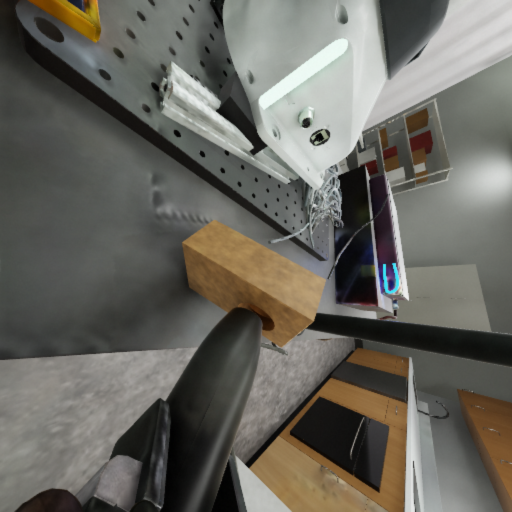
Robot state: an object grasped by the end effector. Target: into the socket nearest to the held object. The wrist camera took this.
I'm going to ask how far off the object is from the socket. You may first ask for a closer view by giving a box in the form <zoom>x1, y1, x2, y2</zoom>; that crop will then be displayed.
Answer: <zoom>130, 232, 410, 512</zoom>
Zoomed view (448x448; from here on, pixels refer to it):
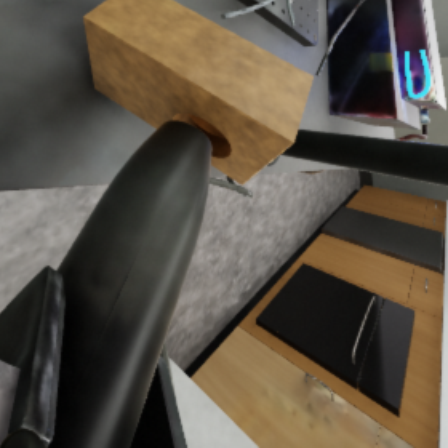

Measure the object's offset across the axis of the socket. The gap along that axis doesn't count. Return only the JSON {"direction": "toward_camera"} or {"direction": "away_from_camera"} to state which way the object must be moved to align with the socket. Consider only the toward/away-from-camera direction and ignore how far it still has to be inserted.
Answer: {"direction": "away_from_camera"}

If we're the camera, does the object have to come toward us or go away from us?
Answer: away from us

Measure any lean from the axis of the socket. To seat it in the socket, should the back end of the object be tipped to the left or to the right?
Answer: left

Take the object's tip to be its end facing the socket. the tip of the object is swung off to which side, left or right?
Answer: left

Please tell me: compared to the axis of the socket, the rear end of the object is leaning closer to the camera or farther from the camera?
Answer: closer

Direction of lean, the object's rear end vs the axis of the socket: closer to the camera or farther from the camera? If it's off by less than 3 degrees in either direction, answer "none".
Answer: none

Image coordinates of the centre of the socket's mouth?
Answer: (200, 136)

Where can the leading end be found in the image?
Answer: (187, 135)

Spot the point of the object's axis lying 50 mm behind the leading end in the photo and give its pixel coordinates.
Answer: (127, 264)

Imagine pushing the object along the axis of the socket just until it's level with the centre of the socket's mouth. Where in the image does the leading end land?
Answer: (192, 127)
